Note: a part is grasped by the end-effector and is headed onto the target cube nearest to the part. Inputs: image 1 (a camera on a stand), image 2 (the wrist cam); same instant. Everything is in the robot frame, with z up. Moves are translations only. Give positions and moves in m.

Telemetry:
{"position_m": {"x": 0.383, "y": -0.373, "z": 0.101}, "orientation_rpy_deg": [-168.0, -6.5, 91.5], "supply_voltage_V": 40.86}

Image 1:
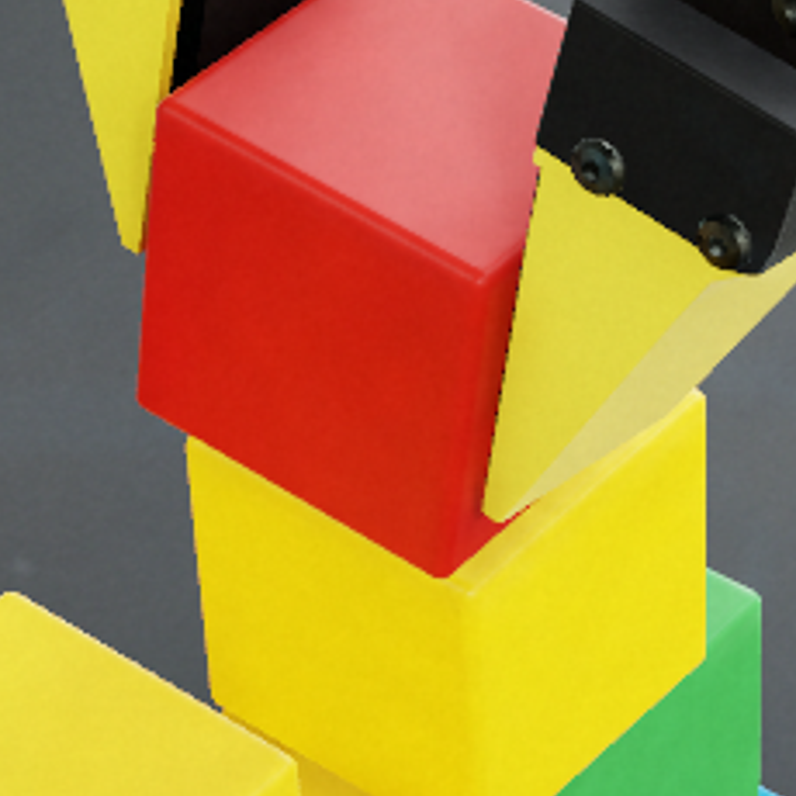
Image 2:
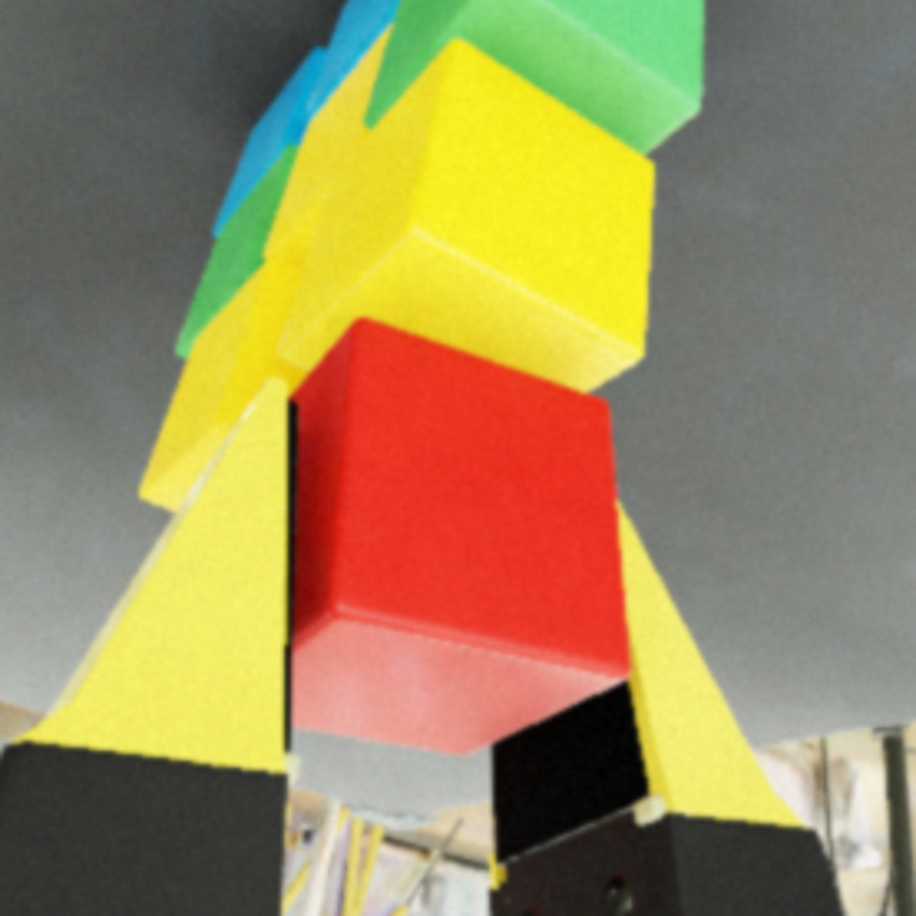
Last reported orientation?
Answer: [-168.0, -6.5, 91.5]
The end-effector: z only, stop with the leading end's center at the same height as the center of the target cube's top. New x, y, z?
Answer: {"x": 0.383, "y": -0.373, "z": 0.096}
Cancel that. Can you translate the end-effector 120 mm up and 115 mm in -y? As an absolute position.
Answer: {"x": 0.383, "y": -0.488, "z": 0.221}
